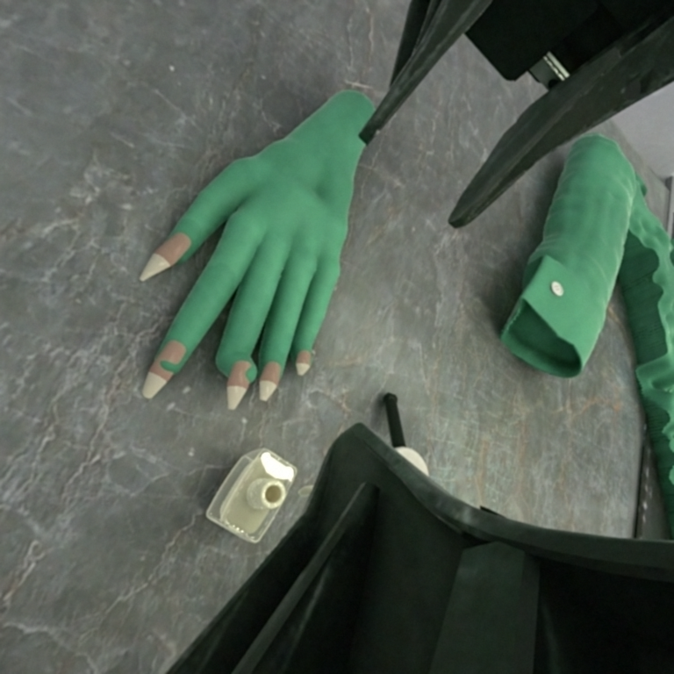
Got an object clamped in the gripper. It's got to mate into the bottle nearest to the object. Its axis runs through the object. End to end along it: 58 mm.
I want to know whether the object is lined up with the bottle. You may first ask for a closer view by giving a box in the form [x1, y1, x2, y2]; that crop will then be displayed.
[250, 440, 350, 540]
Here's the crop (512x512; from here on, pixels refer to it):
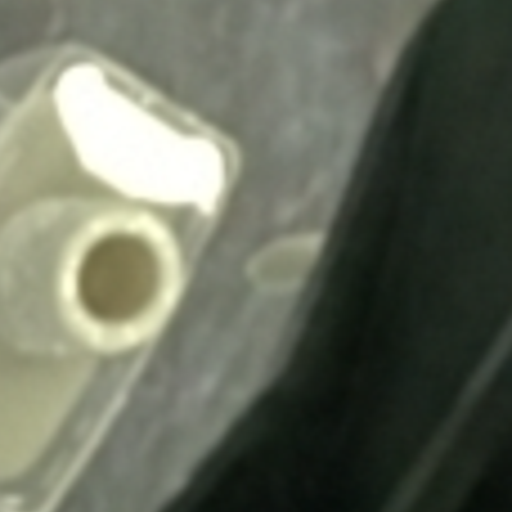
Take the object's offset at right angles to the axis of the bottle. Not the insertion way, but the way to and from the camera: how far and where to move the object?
1.8 mm closer to the camera
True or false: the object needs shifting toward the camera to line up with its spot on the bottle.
True
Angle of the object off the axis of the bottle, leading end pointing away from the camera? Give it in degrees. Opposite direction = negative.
-3
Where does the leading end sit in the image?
(262, 267)
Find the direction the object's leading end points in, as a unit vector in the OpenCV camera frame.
[-0.55, 0.34, 0.77]
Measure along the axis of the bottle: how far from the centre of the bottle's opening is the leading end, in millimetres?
22.1 mm
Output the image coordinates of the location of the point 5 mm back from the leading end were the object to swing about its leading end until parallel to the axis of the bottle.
(293, 266)
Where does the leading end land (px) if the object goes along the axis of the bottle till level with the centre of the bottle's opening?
(140, 268)
